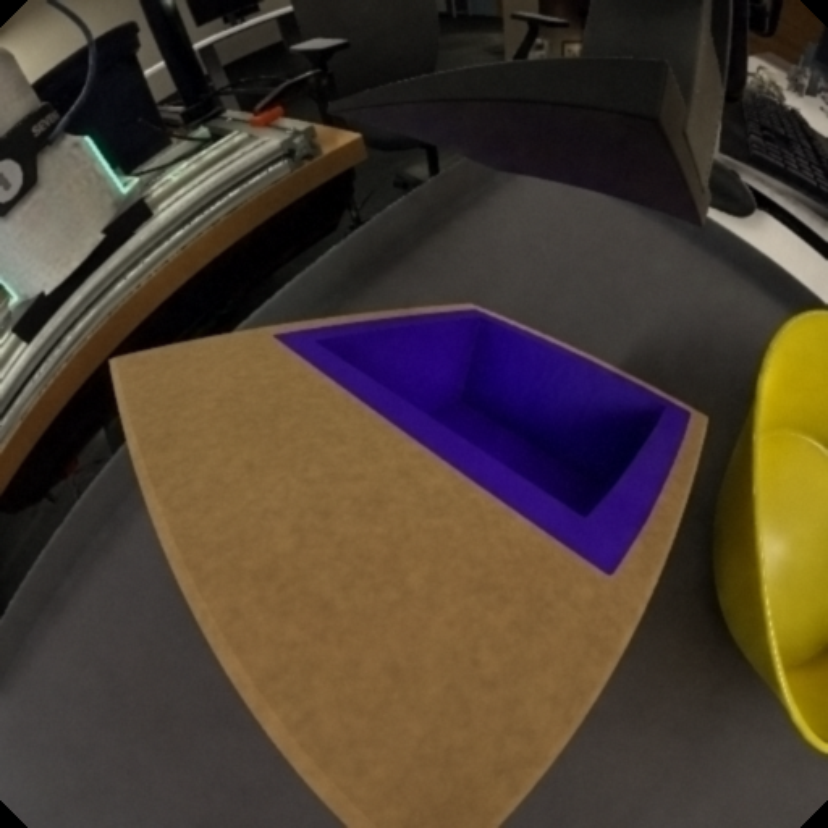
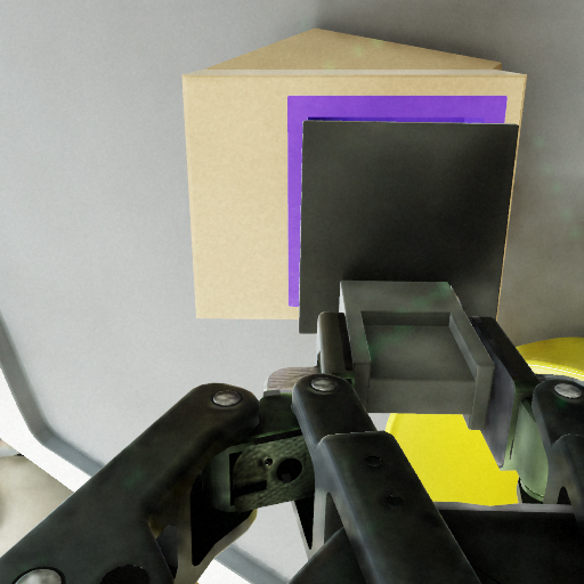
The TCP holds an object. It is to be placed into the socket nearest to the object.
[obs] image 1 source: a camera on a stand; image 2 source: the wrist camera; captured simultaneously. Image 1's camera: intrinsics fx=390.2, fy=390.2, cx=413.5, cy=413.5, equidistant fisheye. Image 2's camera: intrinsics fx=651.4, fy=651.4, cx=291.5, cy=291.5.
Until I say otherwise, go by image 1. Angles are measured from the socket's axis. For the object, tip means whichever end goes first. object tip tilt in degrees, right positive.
-2

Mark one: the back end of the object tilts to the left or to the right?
right

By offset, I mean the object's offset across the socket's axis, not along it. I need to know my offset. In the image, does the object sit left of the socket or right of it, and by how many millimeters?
Left of it, 5.8 mm

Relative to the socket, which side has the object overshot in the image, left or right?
Left

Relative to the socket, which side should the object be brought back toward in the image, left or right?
Right
